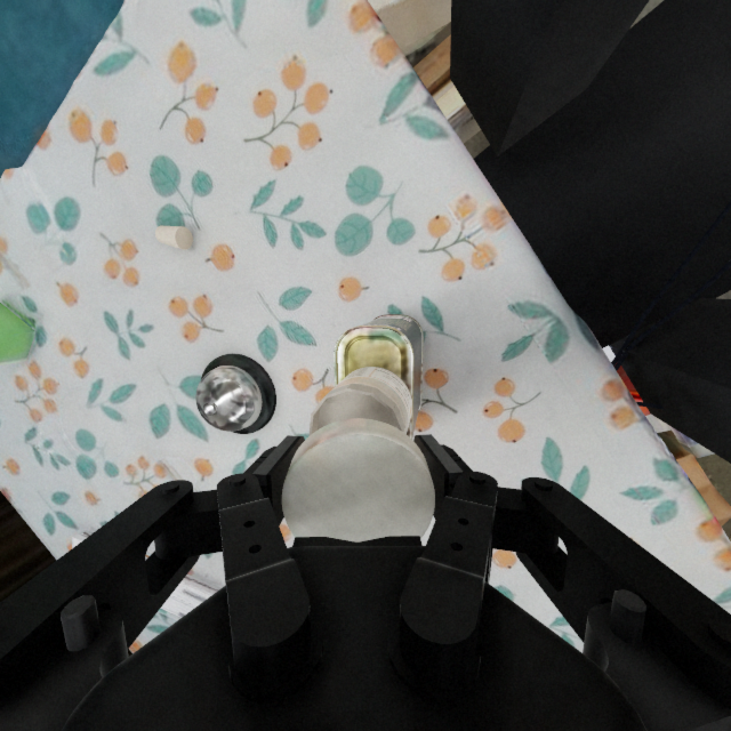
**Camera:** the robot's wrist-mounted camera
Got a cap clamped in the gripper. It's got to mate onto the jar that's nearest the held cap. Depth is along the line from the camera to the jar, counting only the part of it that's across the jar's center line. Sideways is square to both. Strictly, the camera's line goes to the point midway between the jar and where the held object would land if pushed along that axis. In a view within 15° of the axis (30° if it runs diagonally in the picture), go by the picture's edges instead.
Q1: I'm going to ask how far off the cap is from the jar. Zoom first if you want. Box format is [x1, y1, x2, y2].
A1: [200, 320, 480, 600]
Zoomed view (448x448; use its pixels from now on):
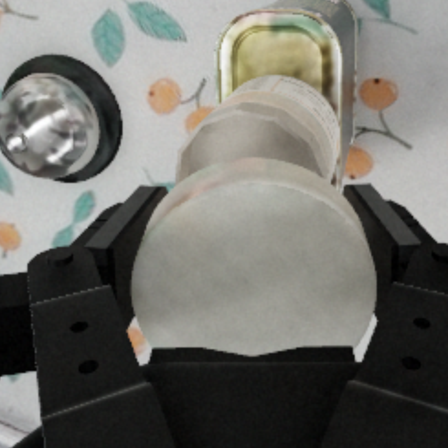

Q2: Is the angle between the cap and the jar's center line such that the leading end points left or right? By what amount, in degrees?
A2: 12.7 degrees left

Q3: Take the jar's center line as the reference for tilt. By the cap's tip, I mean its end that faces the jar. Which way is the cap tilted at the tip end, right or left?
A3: Left

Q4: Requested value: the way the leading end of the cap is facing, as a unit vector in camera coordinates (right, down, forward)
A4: [-0.01, -0.25, 0.97]

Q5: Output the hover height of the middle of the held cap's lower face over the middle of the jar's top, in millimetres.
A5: 37

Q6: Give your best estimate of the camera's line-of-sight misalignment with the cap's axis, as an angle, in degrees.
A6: 33.8

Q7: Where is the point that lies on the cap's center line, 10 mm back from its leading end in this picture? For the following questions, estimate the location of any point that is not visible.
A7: (254, 288)

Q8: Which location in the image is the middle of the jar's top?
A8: (247, 185)

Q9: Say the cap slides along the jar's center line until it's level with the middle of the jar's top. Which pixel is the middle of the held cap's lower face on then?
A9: (284, 196)

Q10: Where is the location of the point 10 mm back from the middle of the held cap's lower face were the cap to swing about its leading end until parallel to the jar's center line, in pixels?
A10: (243, 287)

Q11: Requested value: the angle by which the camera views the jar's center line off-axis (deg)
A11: 28.9

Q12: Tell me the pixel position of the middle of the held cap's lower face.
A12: (254, 262)

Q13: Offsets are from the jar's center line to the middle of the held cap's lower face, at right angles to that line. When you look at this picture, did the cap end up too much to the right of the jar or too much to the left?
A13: right

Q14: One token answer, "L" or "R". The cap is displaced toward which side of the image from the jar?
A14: R

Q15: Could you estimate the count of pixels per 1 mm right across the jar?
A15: 3.2
